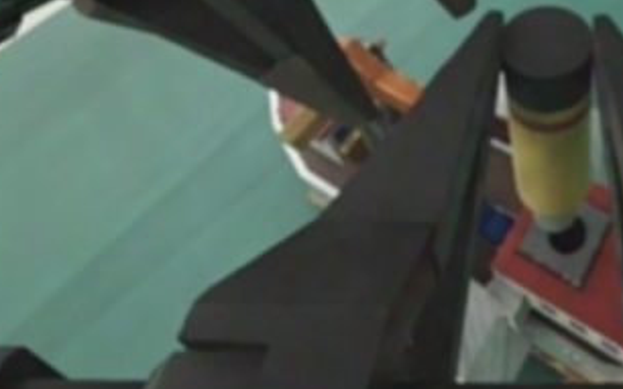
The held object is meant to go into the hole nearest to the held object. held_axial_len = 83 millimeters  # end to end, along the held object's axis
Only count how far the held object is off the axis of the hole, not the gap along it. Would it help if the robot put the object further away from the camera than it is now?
Yes
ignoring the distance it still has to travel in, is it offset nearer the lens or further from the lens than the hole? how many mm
nearer the lens, 6.8 mm
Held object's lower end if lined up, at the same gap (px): [554, 191]
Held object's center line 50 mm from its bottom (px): [550, 122]
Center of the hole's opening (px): [567, 232]
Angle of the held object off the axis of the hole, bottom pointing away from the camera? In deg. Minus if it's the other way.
-1
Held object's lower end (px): [555, 213]
